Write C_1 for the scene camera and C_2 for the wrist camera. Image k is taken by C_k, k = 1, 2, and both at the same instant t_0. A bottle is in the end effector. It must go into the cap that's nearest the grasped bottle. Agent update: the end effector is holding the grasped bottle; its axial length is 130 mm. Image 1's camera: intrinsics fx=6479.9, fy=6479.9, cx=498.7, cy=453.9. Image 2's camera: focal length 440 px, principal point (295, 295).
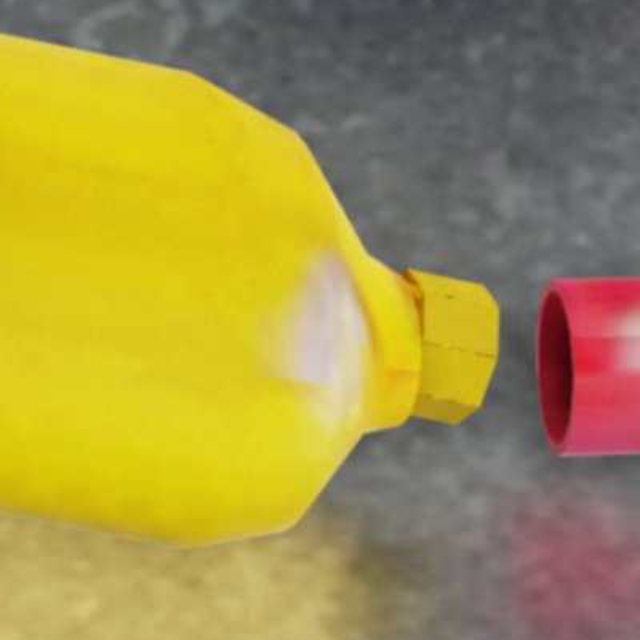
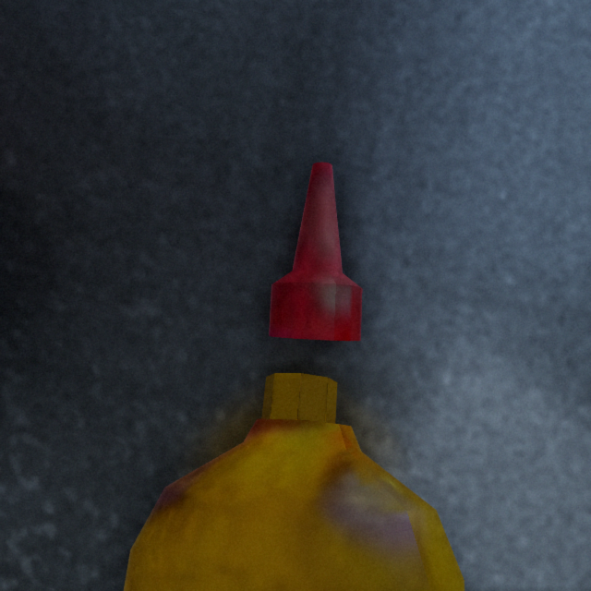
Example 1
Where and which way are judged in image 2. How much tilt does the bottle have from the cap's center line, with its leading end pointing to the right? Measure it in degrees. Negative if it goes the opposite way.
0

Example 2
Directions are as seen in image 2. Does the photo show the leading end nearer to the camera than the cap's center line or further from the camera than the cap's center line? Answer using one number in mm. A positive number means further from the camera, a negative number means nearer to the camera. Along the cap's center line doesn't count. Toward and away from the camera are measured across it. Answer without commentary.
0.0

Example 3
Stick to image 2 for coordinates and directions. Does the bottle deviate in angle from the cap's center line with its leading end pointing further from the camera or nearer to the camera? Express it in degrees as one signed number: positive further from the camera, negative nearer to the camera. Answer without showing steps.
+18

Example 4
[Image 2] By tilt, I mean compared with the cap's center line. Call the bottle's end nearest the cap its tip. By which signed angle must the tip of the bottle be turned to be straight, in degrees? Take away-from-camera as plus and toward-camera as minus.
-18°

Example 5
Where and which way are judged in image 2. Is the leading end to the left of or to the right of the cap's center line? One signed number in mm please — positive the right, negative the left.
-2.2

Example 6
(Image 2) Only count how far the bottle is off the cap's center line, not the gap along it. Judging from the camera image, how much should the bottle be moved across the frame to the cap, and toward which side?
2.2 mm toward the right
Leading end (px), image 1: (469, 355)
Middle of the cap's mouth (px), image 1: (556, 368)
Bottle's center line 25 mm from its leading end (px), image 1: (258, 310)
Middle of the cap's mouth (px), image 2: (314, 337)
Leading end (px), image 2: (301, 379)
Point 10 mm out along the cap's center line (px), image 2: (311, 383)
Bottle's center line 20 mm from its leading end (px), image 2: (293, 480)
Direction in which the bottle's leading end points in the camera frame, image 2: [0.08, -0.93, 0.35]
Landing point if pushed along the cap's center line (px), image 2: (304, 336)
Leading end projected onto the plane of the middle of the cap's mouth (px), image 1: (553, 353)

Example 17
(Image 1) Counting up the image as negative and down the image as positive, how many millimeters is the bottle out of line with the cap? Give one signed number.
-1.6 mm

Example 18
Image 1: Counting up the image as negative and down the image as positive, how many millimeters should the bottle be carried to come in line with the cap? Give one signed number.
+1.6 mm
